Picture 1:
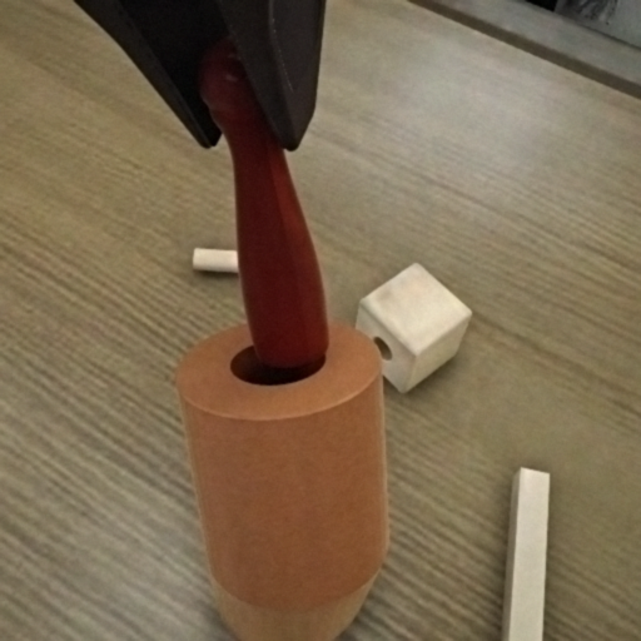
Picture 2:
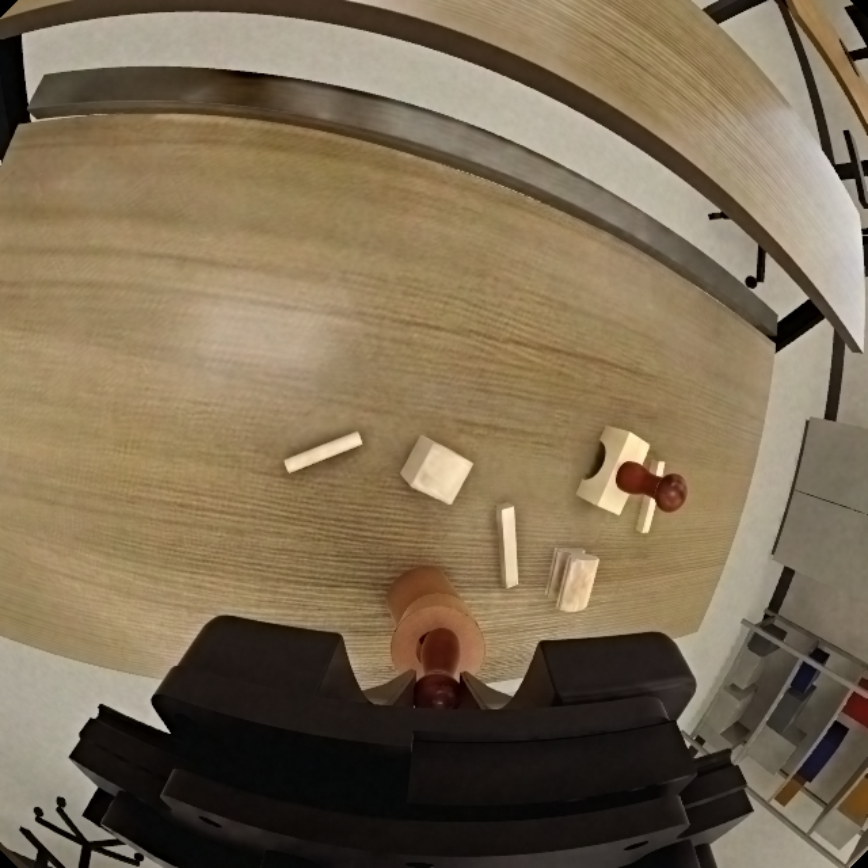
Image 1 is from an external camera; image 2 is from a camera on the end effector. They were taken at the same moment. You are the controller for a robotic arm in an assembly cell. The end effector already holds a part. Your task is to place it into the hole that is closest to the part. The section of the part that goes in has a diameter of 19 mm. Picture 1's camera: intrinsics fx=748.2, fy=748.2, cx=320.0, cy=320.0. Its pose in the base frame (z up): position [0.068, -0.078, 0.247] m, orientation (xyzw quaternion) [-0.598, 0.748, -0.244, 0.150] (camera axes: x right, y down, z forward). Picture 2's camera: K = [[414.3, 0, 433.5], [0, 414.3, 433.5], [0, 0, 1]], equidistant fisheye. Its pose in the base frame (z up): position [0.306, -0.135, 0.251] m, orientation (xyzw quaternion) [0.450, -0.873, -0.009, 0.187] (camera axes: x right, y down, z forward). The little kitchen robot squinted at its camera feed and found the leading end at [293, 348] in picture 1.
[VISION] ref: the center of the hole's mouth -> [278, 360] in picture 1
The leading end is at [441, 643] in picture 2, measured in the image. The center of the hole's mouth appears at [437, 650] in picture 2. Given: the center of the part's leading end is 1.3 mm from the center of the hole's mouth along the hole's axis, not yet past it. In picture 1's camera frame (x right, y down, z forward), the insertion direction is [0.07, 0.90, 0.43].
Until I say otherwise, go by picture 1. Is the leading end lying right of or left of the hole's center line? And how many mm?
3.9 mm right
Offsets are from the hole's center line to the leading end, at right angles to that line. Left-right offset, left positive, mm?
-3.9 mm
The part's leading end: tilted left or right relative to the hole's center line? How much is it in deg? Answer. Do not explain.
4.0° right
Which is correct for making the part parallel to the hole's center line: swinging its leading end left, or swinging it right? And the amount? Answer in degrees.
4.0° left
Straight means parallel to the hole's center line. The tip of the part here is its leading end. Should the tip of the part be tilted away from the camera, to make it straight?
No
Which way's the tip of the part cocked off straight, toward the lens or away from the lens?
Away
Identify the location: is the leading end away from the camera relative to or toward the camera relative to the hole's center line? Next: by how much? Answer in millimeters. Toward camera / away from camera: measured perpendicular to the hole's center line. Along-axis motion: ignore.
2.8 mm away
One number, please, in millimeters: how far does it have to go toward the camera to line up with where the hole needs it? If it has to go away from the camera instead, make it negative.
+2.8 mm
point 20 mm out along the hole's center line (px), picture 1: [269, 282]
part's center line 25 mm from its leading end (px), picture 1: [276, 254]
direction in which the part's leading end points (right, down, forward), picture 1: [0.13, 0.86, 0.49]
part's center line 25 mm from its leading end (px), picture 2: [440, 660]
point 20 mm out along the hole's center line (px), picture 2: [437, 661]
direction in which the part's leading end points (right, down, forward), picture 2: [0.04, 0.17, 0.98]
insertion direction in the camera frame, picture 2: [0.01, 0.26, 0.96]
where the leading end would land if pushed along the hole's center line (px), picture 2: [441, 642]
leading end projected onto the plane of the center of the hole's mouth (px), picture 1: [293, 353]
